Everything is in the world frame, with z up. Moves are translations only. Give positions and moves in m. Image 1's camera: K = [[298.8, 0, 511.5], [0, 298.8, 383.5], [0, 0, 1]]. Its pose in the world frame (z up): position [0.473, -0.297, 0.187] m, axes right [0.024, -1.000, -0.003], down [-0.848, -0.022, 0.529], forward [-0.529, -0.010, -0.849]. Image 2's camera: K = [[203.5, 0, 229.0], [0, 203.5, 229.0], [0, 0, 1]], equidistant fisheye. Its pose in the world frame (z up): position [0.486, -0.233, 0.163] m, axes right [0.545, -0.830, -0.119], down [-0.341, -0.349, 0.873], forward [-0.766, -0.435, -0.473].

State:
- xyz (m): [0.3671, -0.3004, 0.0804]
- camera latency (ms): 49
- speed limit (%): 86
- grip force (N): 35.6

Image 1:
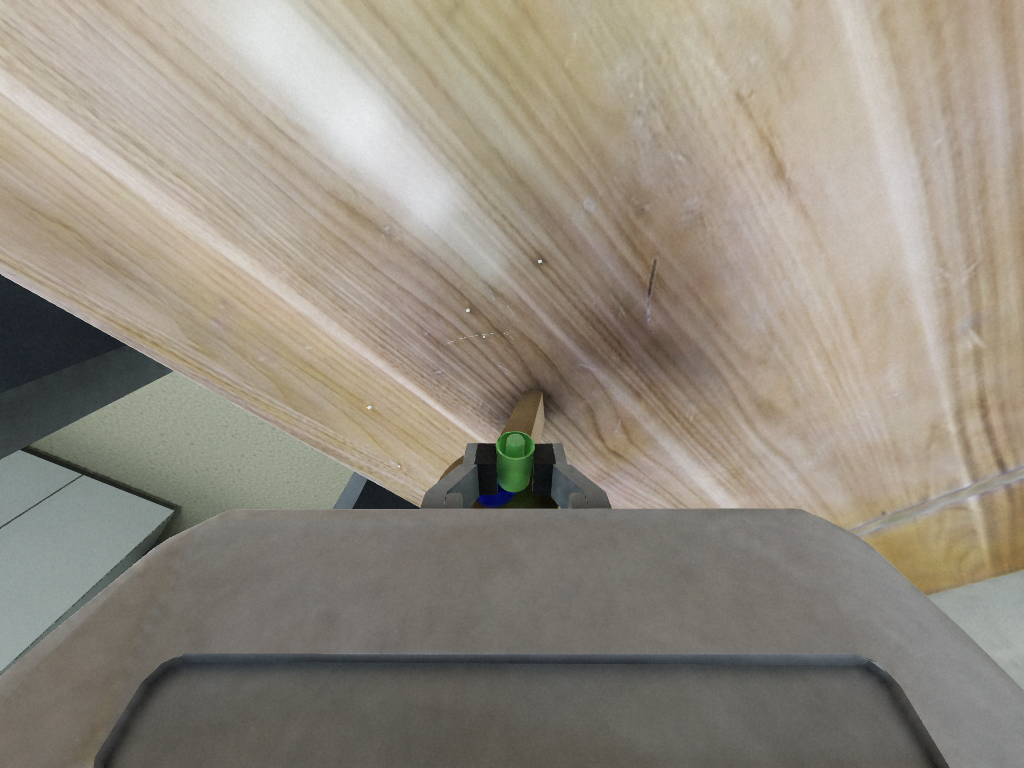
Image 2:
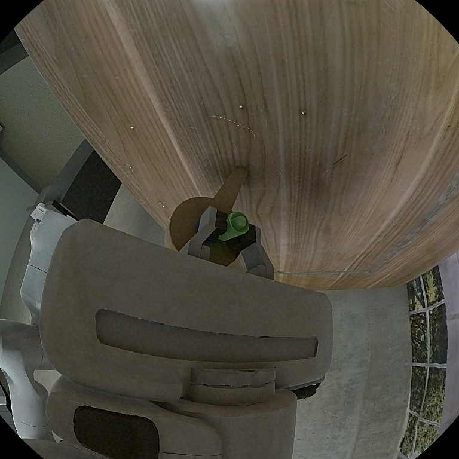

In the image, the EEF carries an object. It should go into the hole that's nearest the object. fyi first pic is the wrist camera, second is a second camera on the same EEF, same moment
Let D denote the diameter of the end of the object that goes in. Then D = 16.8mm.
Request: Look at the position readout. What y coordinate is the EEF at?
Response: -0.3004
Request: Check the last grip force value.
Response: 35.6 N
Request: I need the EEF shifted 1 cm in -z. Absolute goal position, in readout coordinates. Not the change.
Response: [0.3671, -0.3004, 0.0704]
